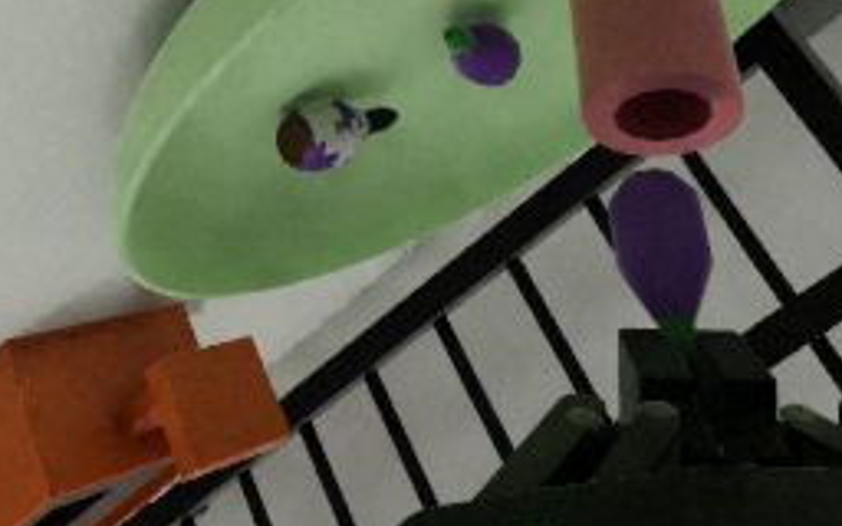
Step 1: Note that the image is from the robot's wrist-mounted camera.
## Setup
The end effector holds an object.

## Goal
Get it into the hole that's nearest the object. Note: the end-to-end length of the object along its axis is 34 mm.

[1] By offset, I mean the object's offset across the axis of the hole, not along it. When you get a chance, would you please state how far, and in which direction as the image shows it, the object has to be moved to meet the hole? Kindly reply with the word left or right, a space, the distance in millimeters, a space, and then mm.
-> right 4.0 mm
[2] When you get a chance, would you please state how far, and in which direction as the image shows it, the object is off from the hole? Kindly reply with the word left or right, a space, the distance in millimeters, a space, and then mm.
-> left 4.0 mm
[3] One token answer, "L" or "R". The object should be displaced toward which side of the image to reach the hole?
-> R
